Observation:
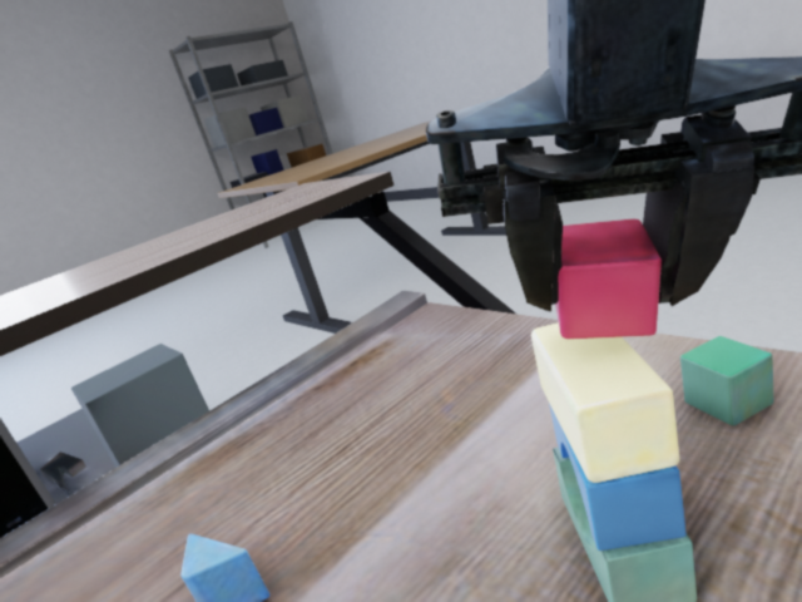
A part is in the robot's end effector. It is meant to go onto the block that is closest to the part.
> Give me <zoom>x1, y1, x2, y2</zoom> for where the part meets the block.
<zoom>490, 190, 750, 450</zoom>
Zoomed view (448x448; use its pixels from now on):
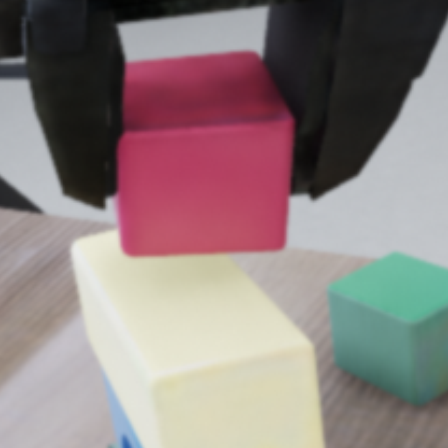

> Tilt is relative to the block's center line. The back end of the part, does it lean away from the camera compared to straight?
No

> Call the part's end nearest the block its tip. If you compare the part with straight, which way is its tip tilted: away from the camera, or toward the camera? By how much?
Away from the camera, 10 degrees

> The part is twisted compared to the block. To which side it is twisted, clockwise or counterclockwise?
Clockwise

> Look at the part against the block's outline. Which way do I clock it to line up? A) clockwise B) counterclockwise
B

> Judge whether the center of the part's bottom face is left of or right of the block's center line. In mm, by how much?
right, 5.5 mm

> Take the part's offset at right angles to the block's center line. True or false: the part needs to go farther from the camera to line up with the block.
False

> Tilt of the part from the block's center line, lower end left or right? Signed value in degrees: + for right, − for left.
-7

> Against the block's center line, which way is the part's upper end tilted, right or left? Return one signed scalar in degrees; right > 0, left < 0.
7

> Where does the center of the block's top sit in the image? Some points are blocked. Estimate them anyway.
(172, 281)

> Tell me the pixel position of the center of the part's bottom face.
(190, 213)

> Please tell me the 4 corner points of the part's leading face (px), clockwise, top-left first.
(108, 179), (255, 169), (287, 253), (119, 261)

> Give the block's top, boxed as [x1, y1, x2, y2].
[70, 209, 312, 376]

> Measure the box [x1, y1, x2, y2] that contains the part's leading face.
[108, 169, 287, 261]

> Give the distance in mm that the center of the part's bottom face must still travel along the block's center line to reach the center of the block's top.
10.8 mm

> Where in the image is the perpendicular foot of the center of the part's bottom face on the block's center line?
(165, 234)

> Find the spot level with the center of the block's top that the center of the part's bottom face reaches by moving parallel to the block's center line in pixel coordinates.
(197, 258)

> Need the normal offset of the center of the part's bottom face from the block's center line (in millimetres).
9.9 mm
